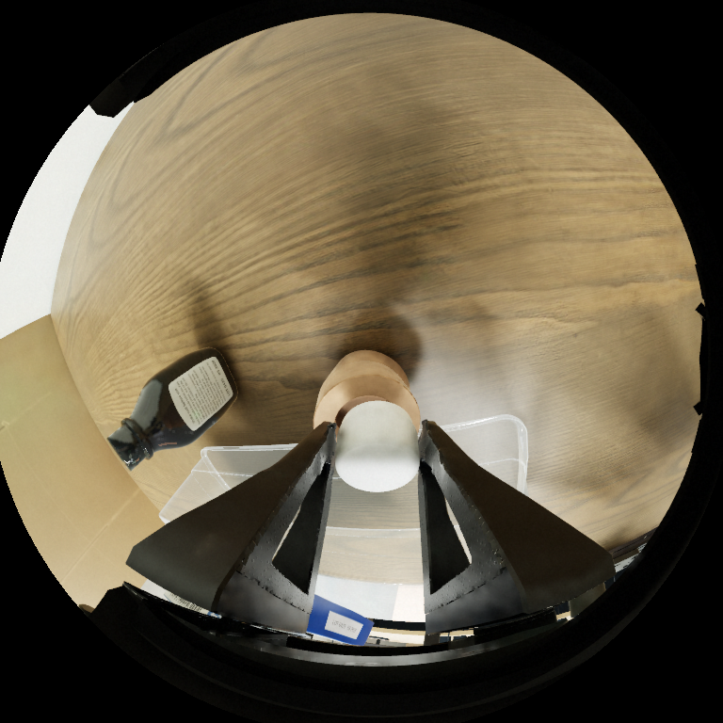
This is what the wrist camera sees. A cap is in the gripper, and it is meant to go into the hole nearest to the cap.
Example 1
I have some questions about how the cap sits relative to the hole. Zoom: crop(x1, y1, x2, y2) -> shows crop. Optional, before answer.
crop(280, 290, 470, 480)
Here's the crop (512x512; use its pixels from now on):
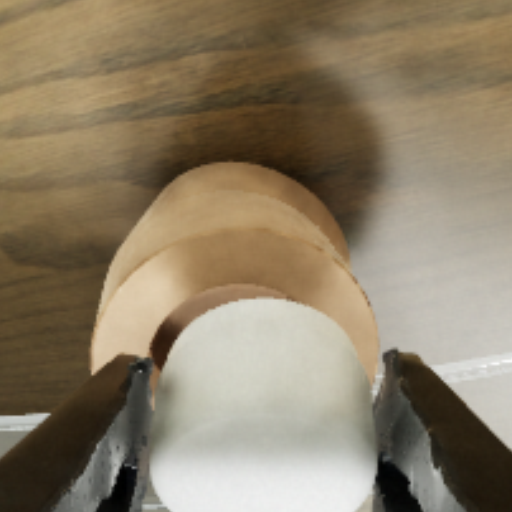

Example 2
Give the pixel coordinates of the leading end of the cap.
[263, 376]

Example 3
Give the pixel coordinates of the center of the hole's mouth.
[237, 368]

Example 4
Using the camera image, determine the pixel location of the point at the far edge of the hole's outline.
[254, 439]

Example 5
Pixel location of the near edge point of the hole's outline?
[218, 286]

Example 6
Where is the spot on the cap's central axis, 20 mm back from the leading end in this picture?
[263, 476]

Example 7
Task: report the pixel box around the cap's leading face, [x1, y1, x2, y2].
[166, 296, 358, 442]

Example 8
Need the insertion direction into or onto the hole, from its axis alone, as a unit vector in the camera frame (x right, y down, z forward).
[-0.07, -0.25, 0.97]

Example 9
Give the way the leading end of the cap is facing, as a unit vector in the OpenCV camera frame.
[0.04, -0.43, 0.90]

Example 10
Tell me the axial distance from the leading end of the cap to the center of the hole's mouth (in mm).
16 mm

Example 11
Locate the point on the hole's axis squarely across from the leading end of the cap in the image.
[247, 415]

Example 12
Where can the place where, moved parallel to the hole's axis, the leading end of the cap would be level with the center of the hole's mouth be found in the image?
[251, 331]

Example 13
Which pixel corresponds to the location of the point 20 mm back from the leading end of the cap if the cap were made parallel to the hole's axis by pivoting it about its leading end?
[283, 453]

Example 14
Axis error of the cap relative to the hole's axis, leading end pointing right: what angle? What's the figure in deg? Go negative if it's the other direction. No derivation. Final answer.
9

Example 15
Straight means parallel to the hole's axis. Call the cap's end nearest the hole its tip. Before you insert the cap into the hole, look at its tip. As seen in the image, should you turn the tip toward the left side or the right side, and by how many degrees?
The left side, 9 degrees

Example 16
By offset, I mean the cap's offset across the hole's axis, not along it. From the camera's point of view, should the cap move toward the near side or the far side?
Toward the far side.

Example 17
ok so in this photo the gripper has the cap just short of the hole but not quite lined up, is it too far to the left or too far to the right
too far to the right

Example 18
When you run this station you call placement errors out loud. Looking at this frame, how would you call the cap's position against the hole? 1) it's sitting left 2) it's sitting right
2

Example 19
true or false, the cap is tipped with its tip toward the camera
true

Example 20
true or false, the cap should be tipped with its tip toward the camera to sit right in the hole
false
